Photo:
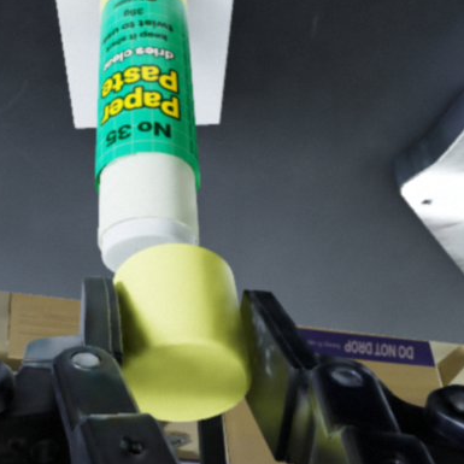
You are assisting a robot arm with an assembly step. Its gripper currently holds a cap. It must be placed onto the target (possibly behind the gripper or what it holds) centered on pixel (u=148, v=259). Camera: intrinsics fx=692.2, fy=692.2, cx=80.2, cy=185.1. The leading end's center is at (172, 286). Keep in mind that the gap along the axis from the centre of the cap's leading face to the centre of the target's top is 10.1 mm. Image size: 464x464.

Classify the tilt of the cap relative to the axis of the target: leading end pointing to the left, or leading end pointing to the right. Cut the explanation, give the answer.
Left
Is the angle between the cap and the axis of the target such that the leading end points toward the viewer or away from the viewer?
Away
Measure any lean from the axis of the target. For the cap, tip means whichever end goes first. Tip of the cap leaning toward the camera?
No
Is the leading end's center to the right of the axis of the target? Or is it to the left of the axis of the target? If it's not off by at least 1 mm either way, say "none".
Right
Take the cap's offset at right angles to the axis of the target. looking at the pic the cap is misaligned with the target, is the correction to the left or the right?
to the left
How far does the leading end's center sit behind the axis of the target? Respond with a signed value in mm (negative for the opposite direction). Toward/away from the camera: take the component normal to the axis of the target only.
-3.7
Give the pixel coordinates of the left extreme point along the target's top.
(101, 260)
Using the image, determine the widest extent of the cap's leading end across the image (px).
122
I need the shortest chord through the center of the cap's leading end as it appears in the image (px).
83
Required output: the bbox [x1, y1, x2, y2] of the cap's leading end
[112, 242, 233, 326]
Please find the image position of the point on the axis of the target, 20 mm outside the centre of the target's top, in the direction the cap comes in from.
(150, 330)
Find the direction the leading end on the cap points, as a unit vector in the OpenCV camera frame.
[0.03, -0.62, 0.78]
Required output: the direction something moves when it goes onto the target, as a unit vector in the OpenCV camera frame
[0.04, -0.81, 0.58]
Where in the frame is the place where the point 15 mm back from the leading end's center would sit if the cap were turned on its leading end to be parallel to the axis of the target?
(175, 343)
